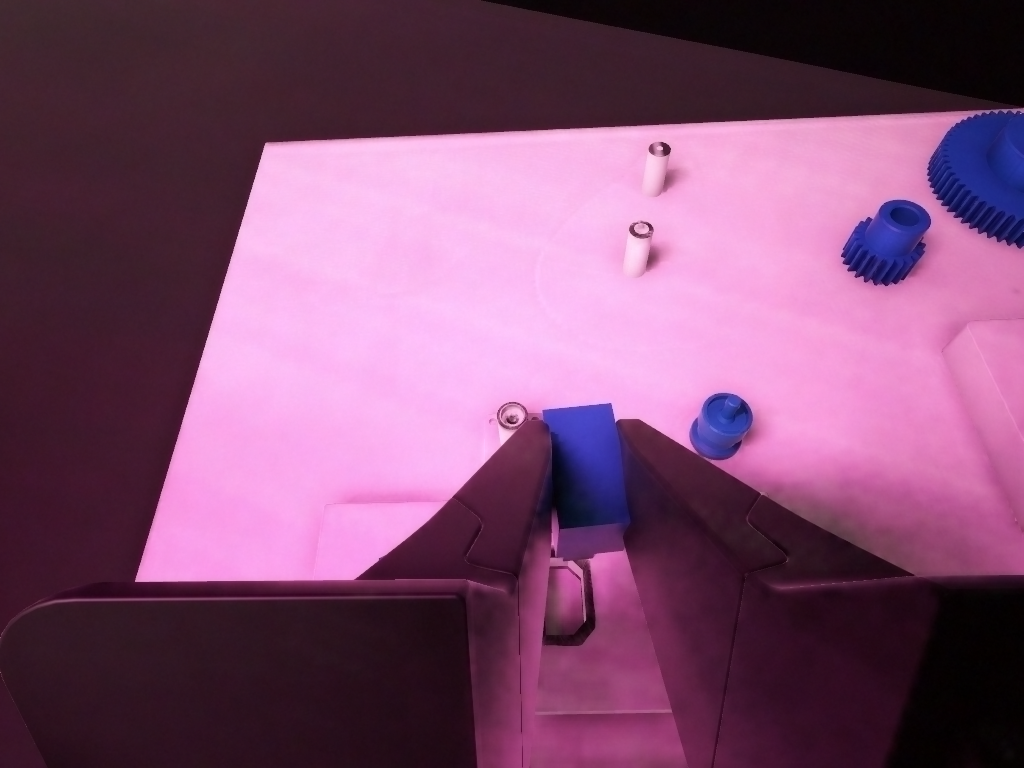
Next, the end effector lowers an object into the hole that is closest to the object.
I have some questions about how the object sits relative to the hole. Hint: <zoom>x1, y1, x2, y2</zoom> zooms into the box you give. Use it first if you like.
<zoom>400, 380, 710, 690</zoom>
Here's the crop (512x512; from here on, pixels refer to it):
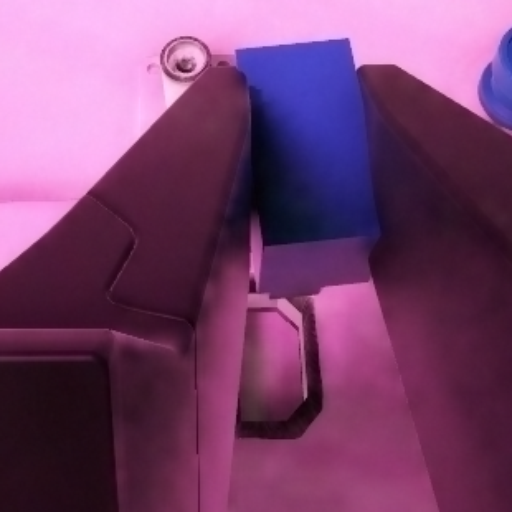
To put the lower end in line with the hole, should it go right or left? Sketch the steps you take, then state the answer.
Lower end at (291,227), hole at (271,354)
Gap along the axis ≈ 33.8 mm
Pushed straight in, it lands at (281,303)
Its miss has a component of 12.1 px right
Scale that way ≈ 6.82 px/mm
Offset = 12.1 / 6.82 = 1.8 mm
So: left
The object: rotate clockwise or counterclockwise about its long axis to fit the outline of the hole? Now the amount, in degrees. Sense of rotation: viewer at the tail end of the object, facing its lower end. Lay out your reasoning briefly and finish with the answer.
Across its lower end, its midline runs from (259,231) to (324,224)
Matched to the hole, that would run from (259,228) to (324,226)
So it's rolled about 5° counterclockwise
So: clockwise, 5°
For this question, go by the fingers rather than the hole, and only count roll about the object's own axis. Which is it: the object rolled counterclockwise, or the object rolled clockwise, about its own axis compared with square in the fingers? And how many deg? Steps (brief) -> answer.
Across its lower end, its midline runs from (259,231) to (324,224)
Square in the fingers, that would run from (259,227) to (324,227)
So it's rolled about 6° counterclockwise
So: counterclockwise, 6°
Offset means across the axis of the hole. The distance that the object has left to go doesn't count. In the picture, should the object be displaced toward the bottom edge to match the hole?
Yes
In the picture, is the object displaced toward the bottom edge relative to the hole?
No
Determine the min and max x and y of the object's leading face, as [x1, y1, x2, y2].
[250, 162, 333, 299]
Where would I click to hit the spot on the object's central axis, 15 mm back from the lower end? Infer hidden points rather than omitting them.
(300,180)
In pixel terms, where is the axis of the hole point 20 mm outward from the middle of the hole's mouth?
(276,319)
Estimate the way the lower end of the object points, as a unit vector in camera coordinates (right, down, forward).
[0.03, 0.52, 0.85]
